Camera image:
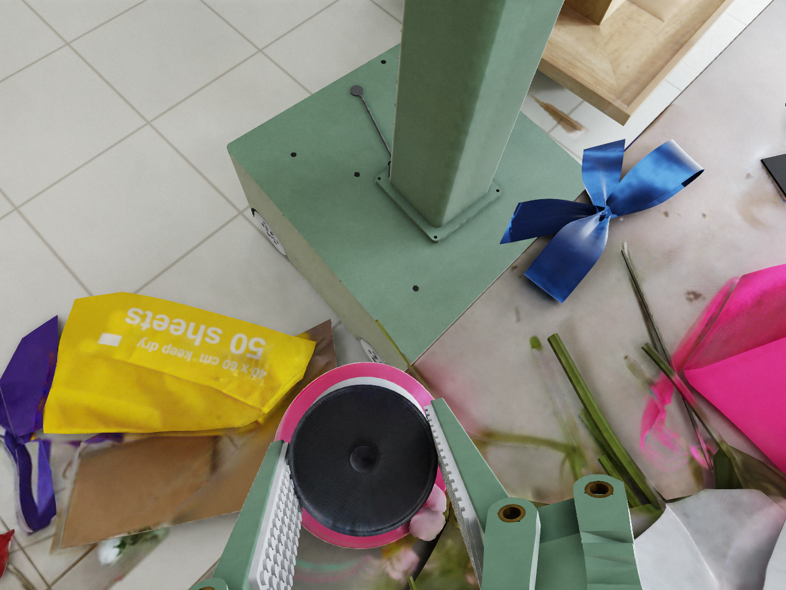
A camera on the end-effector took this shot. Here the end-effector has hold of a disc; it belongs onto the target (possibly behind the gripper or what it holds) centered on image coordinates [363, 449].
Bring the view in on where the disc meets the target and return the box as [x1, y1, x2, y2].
[210, 240, 560, 590]
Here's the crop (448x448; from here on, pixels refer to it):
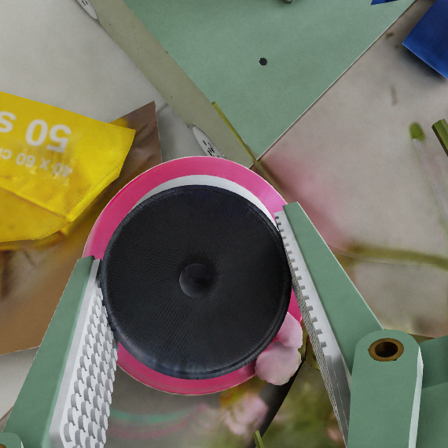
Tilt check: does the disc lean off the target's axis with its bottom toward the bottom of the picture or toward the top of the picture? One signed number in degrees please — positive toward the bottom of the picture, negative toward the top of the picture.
-19
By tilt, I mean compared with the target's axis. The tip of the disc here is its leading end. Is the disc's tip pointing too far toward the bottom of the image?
No
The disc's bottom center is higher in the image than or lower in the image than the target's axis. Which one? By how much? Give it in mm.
0 mm
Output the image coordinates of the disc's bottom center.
(199, 260)
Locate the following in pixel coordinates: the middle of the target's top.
(196, 268)
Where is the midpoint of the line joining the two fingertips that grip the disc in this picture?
(198, 266)
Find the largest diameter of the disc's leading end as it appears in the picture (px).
172
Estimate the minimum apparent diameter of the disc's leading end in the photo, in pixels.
168
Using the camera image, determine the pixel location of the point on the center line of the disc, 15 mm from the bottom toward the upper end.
(197, 273)
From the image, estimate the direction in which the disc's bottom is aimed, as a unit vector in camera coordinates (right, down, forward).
[-0.02, 0.05, 1.00]
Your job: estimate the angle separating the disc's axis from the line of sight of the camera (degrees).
14
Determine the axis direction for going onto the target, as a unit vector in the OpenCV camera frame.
[-0.05, 0.37, 0.93]
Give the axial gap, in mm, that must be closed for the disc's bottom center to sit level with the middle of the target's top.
Unclear from nearly end-on: roughly 21 to 45 mm. A side view would help.
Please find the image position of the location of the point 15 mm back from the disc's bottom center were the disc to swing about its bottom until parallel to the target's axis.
(199, 254)
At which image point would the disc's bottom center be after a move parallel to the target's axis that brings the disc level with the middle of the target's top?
(199, 269)
